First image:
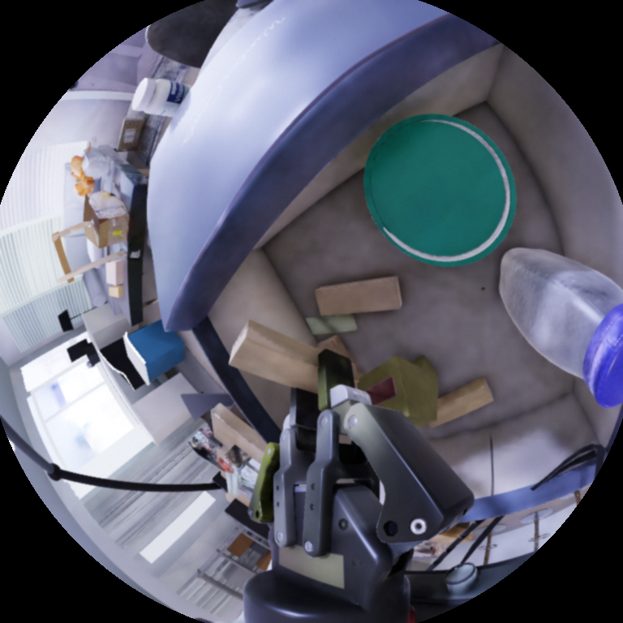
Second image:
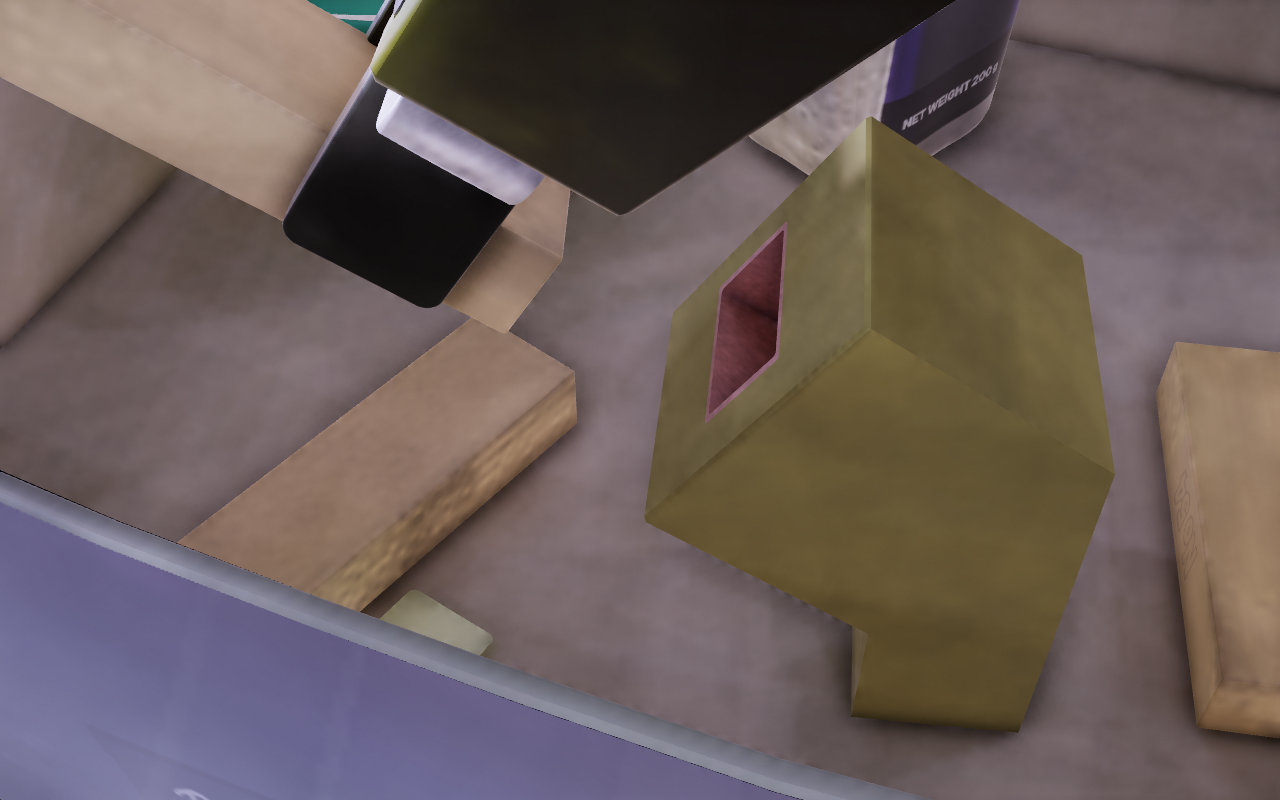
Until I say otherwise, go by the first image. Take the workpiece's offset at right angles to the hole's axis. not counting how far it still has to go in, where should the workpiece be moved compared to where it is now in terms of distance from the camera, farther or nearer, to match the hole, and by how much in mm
nearer, 4.9 mm
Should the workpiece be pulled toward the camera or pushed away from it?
pulled
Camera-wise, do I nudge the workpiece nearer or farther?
nearer
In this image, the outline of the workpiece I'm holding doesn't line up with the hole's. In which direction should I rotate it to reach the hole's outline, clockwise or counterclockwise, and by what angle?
Clockwise, 8°.
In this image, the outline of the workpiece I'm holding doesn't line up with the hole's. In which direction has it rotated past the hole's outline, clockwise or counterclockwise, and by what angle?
Counterclockwise, 8°.
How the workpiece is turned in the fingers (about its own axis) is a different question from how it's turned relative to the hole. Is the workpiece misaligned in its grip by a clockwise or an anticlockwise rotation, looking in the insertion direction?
Anticlockwise
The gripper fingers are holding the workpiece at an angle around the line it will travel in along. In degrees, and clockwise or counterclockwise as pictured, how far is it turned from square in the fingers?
6 degrees, counterclockwise
